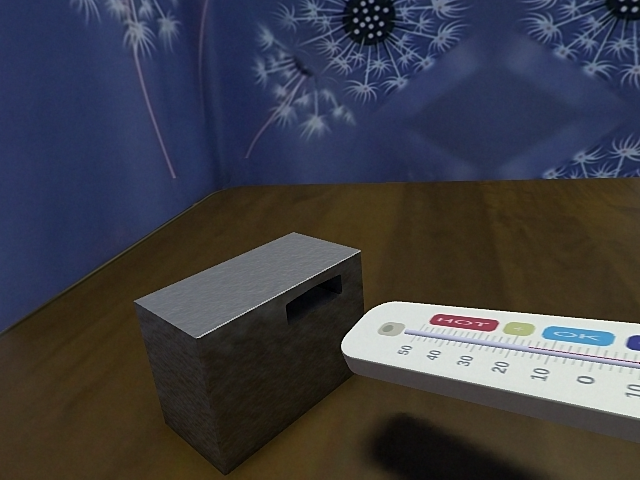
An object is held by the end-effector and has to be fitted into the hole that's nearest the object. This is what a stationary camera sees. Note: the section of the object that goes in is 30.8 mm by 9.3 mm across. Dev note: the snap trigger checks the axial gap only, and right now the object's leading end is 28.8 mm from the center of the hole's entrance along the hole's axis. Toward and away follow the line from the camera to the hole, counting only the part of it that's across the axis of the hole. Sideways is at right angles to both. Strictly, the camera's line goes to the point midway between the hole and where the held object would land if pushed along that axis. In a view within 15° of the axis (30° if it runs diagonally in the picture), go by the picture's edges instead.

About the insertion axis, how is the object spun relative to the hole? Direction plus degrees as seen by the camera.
CCW 12°
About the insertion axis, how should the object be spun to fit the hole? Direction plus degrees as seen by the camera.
CW 12°
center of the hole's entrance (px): x=315, y=298
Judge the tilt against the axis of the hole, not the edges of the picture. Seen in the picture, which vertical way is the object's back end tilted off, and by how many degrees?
Up, 10°
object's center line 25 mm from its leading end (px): x=418, y=342
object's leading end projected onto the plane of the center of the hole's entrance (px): x=302, y=309
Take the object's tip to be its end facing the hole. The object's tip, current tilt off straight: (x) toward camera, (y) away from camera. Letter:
y
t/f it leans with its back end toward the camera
true
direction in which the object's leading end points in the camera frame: [-0.70, 0.02, 0.71]
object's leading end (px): x=358, y=333
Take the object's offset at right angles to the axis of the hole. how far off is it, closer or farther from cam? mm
closer, 5 mm
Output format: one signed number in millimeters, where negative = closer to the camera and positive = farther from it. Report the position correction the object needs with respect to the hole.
5
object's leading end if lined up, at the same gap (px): x=371, y=319
